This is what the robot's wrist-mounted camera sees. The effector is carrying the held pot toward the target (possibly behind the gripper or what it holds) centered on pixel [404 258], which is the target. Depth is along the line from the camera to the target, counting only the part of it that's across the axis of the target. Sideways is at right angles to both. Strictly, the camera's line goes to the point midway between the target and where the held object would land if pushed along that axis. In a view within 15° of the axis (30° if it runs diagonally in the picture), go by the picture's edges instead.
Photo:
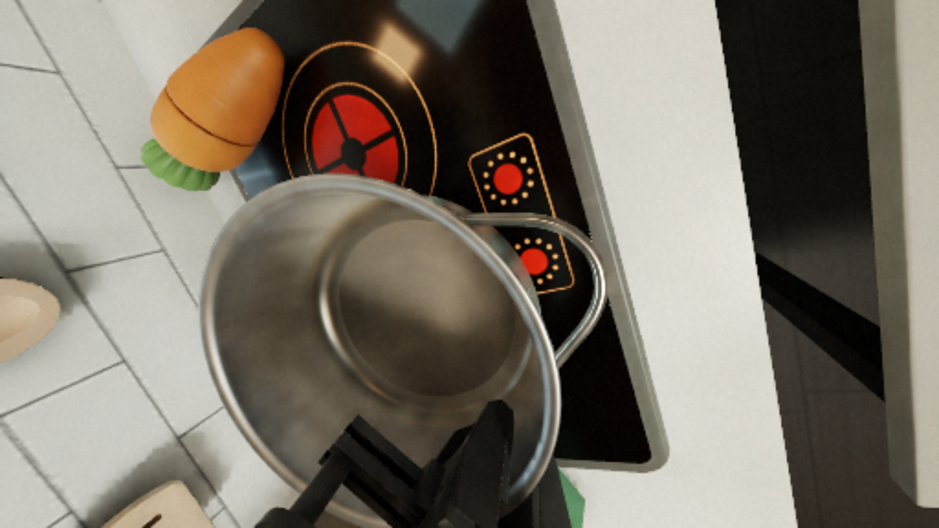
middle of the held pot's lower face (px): [421, 313]
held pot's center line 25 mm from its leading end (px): [395, 339]
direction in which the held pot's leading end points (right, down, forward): [0.25, -0.24, 0.94]
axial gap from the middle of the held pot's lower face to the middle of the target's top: 18.6 mm
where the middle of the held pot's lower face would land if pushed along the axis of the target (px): [438, 296]
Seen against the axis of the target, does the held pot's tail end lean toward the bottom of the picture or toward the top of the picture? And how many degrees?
up, 1°
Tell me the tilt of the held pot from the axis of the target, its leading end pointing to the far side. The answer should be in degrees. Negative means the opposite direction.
9
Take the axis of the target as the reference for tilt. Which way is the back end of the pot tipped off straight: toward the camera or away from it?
The back end is tipped toward the camera.
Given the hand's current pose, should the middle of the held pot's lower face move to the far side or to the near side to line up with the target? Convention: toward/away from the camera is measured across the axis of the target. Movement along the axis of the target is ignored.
far side
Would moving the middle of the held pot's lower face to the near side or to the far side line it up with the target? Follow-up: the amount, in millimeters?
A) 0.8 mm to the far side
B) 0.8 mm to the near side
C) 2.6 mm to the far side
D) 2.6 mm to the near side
C
